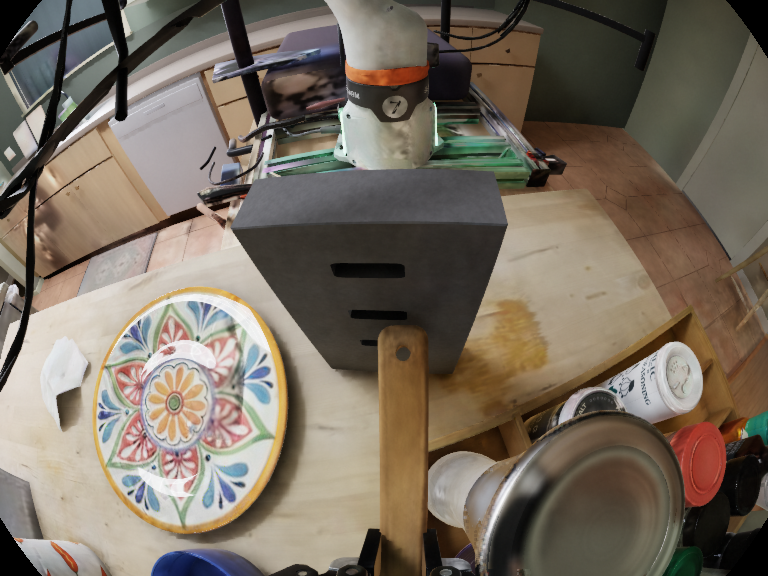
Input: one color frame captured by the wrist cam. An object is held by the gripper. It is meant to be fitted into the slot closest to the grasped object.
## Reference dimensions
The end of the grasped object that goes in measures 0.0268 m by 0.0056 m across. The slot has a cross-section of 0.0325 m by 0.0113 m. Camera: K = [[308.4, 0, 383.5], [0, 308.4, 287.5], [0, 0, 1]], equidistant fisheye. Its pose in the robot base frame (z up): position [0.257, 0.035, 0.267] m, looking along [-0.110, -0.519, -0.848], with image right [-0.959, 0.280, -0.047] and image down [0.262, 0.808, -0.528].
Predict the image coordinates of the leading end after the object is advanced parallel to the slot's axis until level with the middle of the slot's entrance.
[403, 316]
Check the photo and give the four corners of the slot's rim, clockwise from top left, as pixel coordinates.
[347, 309], [406, 311], [407, 320], [351, 318]
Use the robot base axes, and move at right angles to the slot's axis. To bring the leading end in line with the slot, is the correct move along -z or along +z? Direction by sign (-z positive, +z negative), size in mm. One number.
0
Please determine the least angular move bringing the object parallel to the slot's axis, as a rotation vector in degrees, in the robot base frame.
[7, -3, -3]
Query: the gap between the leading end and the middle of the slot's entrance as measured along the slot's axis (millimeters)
6
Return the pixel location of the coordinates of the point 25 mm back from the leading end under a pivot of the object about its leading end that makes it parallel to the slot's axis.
[400, 370]
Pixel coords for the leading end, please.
[402, 326]
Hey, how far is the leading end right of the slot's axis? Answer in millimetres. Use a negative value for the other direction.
14
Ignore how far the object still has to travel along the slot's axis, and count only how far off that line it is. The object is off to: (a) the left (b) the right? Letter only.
b
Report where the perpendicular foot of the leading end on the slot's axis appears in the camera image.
[376, 325]
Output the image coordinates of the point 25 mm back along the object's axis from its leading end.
[403, 372]
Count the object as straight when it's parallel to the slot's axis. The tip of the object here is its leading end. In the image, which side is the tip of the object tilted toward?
Left
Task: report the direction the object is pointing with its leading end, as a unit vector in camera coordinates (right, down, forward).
[0.01, -0.91, 0.41]
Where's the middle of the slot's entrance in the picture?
[377, 315]
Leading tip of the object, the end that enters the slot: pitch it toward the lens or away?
Away
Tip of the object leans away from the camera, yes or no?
No
